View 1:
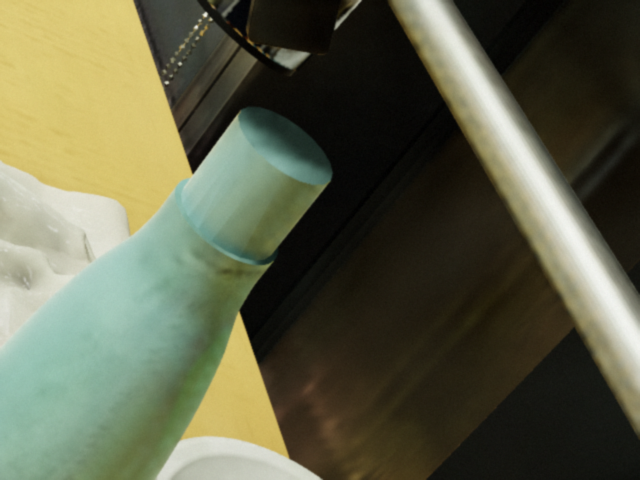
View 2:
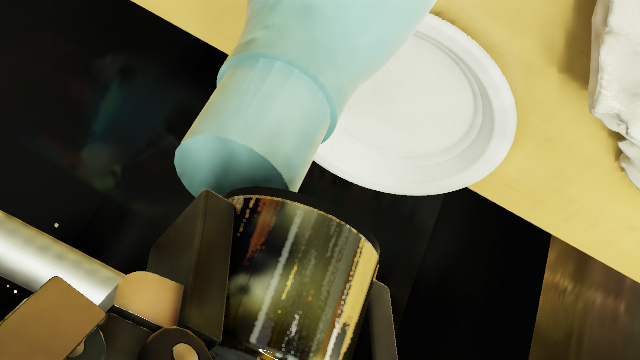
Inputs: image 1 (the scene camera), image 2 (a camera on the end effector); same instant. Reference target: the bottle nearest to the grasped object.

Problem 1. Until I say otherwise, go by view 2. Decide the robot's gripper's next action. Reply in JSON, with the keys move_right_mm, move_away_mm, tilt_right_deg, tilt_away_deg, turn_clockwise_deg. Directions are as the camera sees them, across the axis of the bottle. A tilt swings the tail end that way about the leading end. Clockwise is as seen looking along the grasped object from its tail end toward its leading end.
{"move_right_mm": -19.2, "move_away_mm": 21.4, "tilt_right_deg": -5, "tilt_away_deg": -10, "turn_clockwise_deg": 0}
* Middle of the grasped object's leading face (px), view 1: (241, 31)
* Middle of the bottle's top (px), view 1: (286, 144)
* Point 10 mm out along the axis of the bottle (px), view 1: (306, 118)
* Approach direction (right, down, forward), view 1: [-0.57, 0.70, 0.43]
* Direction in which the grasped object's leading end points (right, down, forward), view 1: [-0.66, 0.70, 0.27]
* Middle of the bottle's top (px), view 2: (231, 182)
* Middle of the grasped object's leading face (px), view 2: (299, 229)
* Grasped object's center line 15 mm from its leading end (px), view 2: (277, 291)
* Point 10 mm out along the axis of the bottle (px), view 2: (215, 211)
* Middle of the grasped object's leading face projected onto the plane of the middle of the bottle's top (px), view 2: (326, 171)
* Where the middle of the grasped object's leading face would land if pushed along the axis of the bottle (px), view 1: (207, 79)

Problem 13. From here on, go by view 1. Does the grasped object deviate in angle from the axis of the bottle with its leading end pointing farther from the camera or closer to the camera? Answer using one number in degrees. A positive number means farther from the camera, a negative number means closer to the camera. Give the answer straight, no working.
-10

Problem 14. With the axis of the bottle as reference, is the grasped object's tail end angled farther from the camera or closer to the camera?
Farther

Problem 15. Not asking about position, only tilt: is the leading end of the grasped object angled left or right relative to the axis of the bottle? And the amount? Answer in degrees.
5° left

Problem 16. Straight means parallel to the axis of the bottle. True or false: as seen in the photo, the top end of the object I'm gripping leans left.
False
